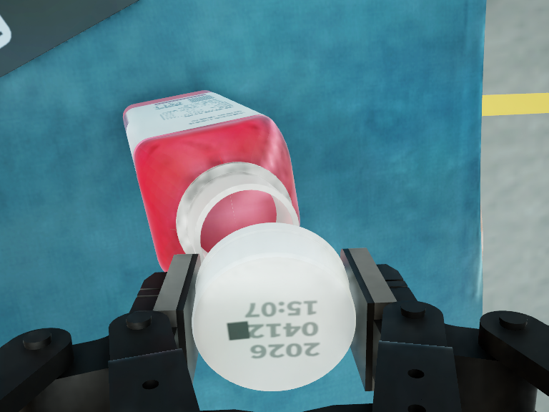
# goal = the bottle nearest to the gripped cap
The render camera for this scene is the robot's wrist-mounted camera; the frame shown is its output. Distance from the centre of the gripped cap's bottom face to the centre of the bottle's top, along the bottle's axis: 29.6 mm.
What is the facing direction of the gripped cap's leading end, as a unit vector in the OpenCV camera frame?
[-0.04, -0.40, 0.91]
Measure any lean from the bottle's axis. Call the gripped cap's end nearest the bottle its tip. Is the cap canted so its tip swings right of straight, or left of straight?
Right
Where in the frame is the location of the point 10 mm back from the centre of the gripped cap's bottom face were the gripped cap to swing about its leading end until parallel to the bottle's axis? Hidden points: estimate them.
(282, 306)
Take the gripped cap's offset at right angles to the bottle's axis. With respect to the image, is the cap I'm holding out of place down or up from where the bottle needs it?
down
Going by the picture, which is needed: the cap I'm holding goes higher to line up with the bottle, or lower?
higher
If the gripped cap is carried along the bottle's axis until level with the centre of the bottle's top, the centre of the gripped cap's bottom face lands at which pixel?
(246, 252)
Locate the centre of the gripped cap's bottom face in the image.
(271, 290)
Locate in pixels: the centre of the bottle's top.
(248, 236)
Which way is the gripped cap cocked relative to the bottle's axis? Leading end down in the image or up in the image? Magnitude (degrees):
8° up
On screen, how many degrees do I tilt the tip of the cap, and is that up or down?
8°, down
